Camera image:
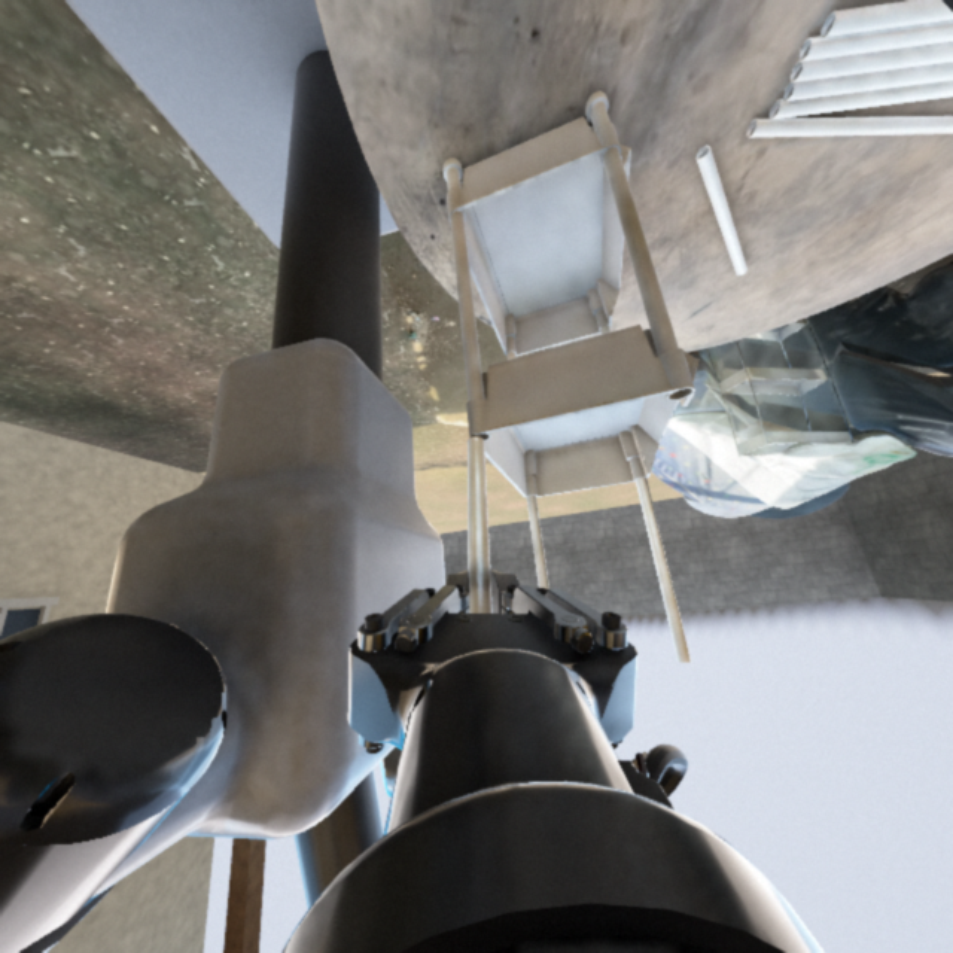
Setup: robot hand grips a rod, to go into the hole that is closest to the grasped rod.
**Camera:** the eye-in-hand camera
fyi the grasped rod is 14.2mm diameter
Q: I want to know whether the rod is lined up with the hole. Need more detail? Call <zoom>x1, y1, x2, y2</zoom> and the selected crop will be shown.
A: <zoom>400, 380, 550, 530</zoom>
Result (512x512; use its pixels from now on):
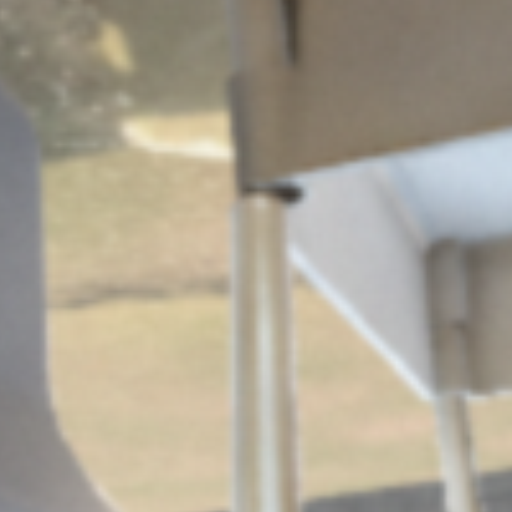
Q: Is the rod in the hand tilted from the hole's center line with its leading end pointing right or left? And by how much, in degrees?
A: 3° right
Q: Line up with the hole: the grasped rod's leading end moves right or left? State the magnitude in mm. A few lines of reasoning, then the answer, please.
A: Leading end at [259, 211], hole at [274, 196]
Gap along the axis ≈ 3.8 mm
Pushed straight in, it lands at [257, 197]
Its miss has a component of 16.8 px left
Scale that way ≈ 4.09 px/mm
Offset = 16.8 / 4.09 = 4.1 mm
So: 4.1 mm right
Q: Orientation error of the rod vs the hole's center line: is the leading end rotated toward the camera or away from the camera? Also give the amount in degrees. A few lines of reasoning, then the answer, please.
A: If it were straight, the rod would be seen about 68° from end-on
It's seen about 47° from end-on
Its back end leans 68 - 47 = 21° toward the camera, so its leading end points away from the camera
So: 21° away
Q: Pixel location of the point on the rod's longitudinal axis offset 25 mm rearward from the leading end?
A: [261, 291]
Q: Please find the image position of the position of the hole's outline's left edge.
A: [243, 199]
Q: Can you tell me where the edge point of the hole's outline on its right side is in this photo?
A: [305, 193]
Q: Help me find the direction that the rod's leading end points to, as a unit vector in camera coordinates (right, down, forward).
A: [-0.02, -0.80, 0.60]
